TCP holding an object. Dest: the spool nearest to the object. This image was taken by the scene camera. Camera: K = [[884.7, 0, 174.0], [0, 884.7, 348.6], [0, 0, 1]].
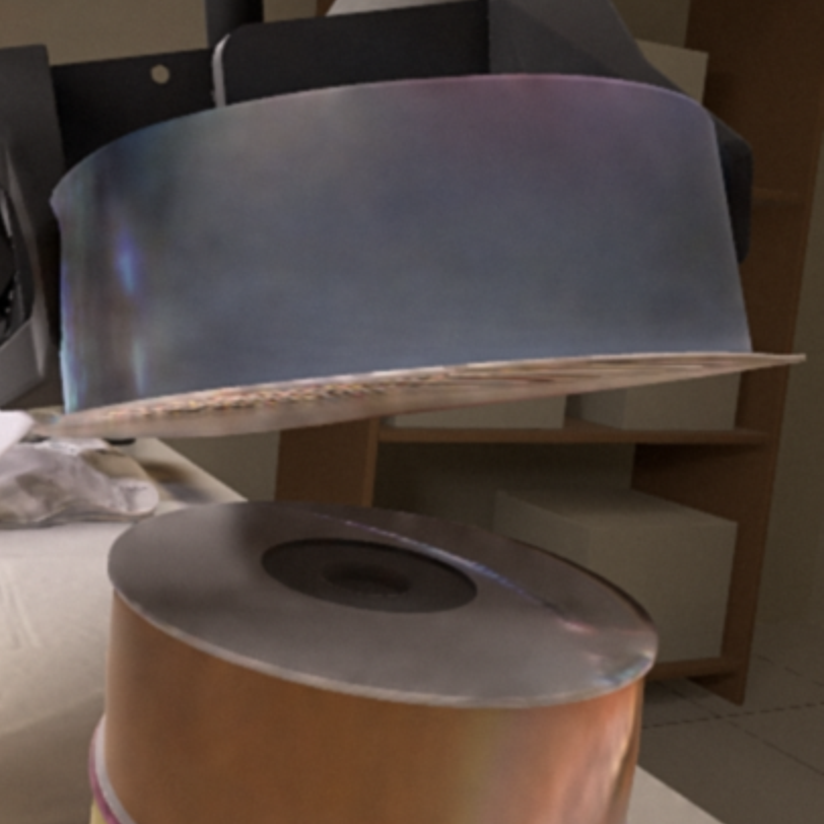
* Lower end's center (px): [377, 413]
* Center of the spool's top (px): [366, 571]
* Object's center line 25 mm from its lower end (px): [353, 222]
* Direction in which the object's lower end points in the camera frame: [0.10, 0.99, -0.12]
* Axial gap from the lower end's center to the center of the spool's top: 21.8 mm
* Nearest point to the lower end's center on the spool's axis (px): [381, 409]
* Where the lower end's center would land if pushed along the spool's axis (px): [361, 580]
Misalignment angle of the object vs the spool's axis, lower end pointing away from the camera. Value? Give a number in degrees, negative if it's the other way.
-9.9
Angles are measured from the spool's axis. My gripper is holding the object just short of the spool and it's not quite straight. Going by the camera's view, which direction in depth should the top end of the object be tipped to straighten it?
Toward the camera
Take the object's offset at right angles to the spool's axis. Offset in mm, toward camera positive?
3.8 mm
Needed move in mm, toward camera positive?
-3.8 mm
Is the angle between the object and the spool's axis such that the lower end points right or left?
Right
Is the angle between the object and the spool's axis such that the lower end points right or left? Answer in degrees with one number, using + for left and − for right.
-12.3
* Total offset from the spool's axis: 3.8 mm
